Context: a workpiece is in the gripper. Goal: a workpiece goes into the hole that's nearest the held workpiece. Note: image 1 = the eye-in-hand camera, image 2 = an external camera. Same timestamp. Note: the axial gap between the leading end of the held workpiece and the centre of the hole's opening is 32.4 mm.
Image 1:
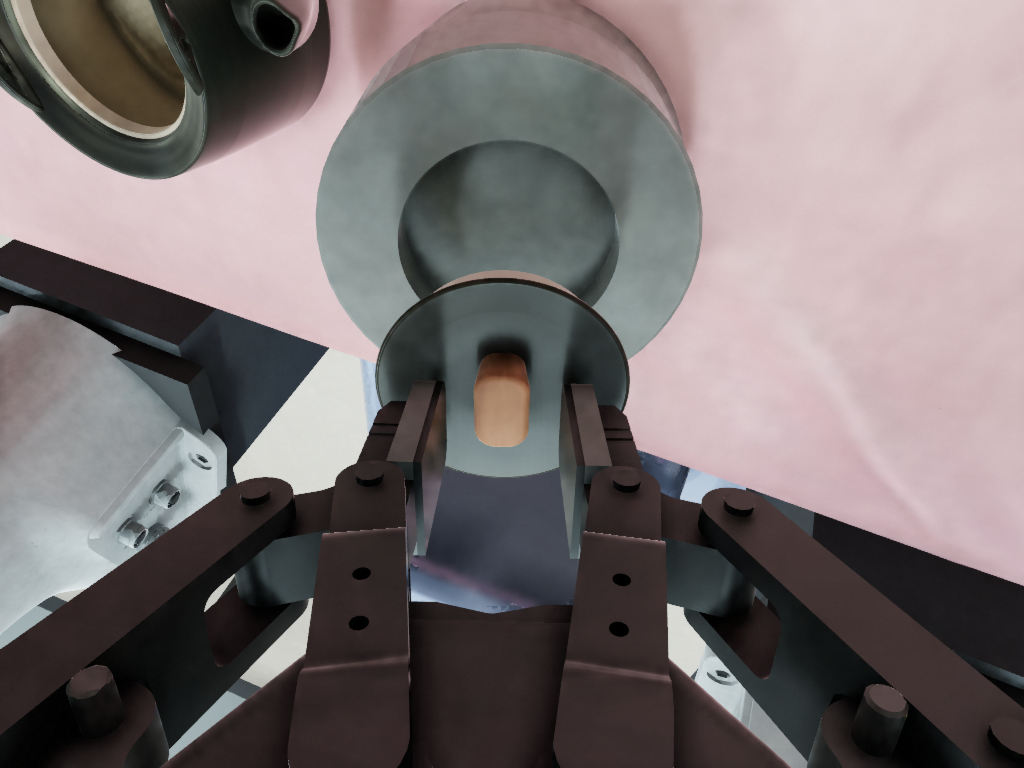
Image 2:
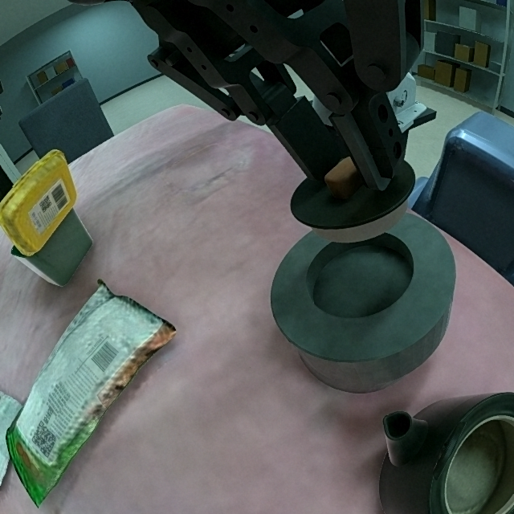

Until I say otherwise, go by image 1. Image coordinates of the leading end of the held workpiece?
(503, 356)

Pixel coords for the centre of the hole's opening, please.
(508, 249)

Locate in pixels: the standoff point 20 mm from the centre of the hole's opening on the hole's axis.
(506, 287)

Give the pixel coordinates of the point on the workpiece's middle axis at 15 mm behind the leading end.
(502, 394)

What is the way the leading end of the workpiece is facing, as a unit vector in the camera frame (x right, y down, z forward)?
[0.01, -0.63, 0.78]

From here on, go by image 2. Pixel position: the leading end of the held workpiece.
(357, 207)

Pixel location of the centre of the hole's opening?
(358, 268)

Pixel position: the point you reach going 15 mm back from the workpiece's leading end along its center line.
(349, 181)

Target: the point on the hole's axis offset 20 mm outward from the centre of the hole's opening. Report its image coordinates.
(349, 242)

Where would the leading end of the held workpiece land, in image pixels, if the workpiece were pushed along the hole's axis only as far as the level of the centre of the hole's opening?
(371, 253)

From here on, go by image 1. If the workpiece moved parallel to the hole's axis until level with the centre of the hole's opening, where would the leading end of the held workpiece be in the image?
(506, 289)

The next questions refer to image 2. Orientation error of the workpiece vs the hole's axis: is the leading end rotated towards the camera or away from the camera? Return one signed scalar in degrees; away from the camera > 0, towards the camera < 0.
-1

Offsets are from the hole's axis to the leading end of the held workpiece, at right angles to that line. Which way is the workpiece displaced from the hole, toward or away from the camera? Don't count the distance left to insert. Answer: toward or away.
away

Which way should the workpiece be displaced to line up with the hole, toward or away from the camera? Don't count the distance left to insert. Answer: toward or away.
toward

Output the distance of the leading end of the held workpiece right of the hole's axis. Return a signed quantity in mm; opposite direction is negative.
9.4

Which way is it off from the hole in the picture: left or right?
Right
